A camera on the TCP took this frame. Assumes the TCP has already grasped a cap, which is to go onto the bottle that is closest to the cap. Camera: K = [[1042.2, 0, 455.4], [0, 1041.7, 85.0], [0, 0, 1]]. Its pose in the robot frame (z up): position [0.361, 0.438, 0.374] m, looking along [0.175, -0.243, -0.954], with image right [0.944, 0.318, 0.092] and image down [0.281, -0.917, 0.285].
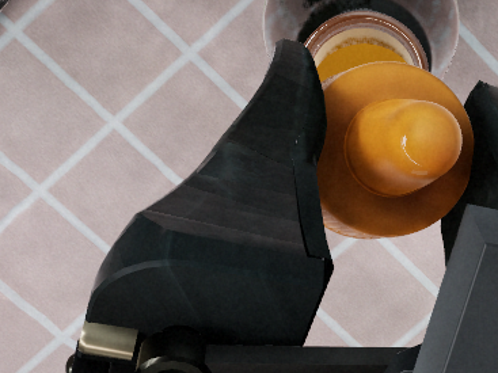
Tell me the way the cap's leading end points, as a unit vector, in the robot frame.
[-0.06, -0.41, -0.91]
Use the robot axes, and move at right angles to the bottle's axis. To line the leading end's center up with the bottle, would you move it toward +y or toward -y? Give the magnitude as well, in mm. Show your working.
Move to the right ≈ -0.7 mm, along [0.95, 0.32, 0.00]
Move further from the camera ≈ 1.7 mm, along [0.32, -0.95, 0.00]
y: -0.7 × 0.32 + 1.7 × -0.95 = -1.8 mm
Answer: -y, 1.8 mm
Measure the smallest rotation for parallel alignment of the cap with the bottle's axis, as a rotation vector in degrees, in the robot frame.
[25, -3, 0]
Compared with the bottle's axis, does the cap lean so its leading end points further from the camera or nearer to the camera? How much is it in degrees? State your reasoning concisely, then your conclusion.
Leading end at (368, 153)
30 mm back along its center line: (404, 145)
If it were straight, that would be at (371, 218)
The difference has a component of 65.8 px nearer to the camera
At about 5.87 px/mm, that's 65.8 / 5.87 = 11.2 mm
Its tail end leans asin(11.2 / 30) = 22° that way, so its leading end points further from the camera
Answer: Further, 22°
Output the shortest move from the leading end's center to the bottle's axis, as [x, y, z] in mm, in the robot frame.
[-0.1, -1.8, 0.0]
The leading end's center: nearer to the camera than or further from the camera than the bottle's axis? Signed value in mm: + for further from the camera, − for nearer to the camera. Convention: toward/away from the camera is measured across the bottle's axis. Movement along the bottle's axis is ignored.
-1.7
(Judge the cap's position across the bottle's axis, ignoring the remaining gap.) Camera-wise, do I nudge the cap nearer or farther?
farther
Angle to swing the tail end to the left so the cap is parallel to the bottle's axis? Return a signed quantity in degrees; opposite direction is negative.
11
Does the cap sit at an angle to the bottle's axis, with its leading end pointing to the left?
Yes
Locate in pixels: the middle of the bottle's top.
(363, 99)
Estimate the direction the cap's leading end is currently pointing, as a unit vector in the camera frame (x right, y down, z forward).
[-0.27, 0.11, 0.96]
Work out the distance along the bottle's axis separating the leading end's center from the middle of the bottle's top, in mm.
39.5 mm
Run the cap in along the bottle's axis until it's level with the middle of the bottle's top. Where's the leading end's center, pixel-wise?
(366, 91)
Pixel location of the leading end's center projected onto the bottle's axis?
(365, 162)
